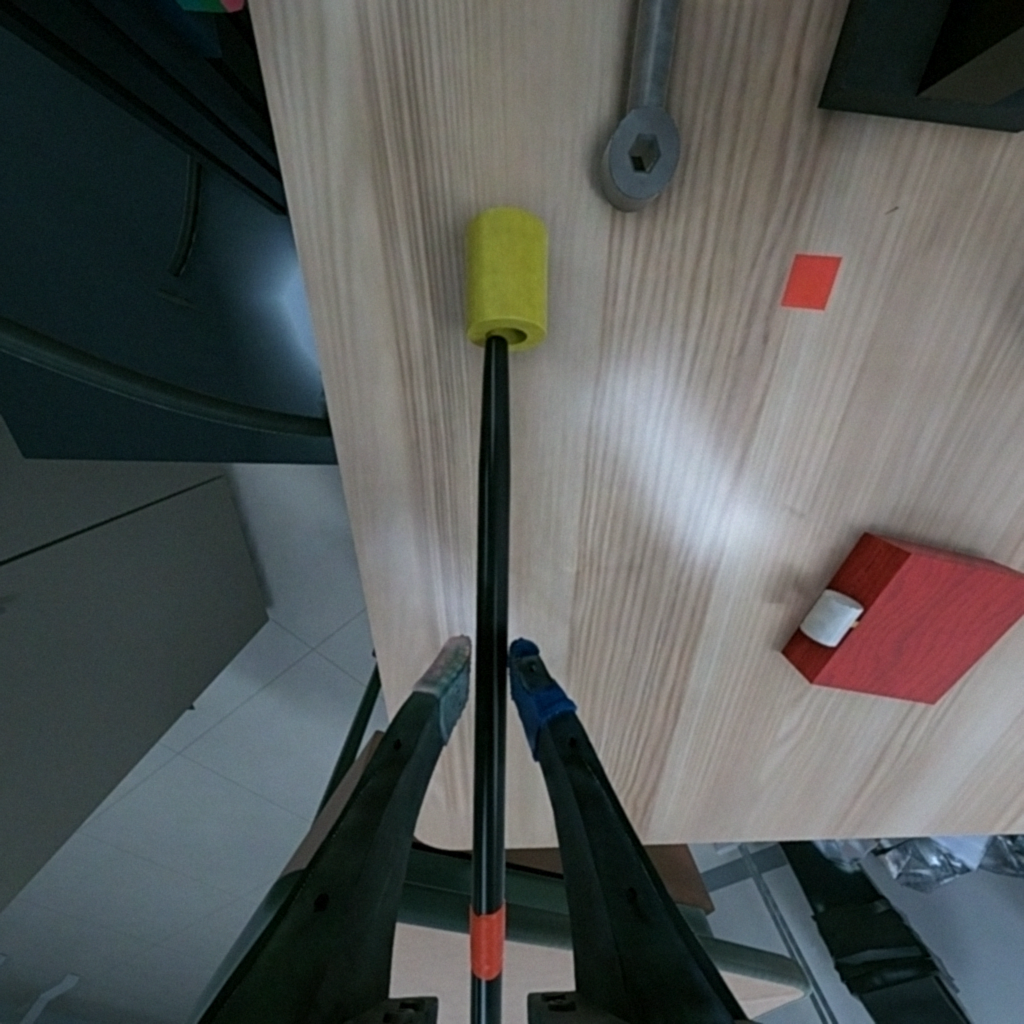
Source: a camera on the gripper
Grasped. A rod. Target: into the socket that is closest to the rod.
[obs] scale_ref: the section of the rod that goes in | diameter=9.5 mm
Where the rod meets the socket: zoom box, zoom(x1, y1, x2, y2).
zoom(420, 330, 560, 470)
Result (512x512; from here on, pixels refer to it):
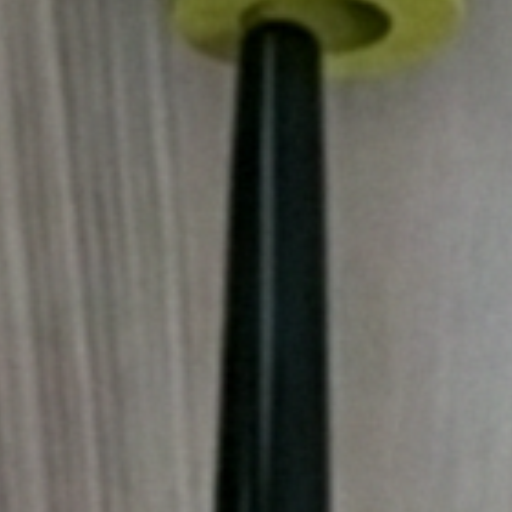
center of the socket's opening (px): [315, 24]
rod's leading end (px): [280, 26]
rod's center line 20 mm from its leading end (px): [276, 245]
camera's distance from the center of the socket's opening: 13.2 cm

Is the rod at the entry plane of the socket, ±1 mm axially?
yes
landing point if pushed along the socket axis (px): [280, 23]
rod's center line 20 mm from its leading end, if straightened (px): [280, 248]

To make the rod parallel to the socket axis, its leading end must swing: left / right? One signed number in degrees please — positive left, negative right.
0.8

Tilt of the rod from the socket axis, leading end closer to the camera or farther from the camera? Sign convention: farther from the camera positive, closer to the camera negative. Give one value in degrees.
3.2

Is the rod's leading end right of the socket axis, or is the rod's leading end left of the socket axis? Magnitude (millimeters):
3.2 mm left

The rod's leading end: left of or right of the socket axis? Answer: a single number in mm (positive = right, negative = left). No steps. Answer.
-3.2
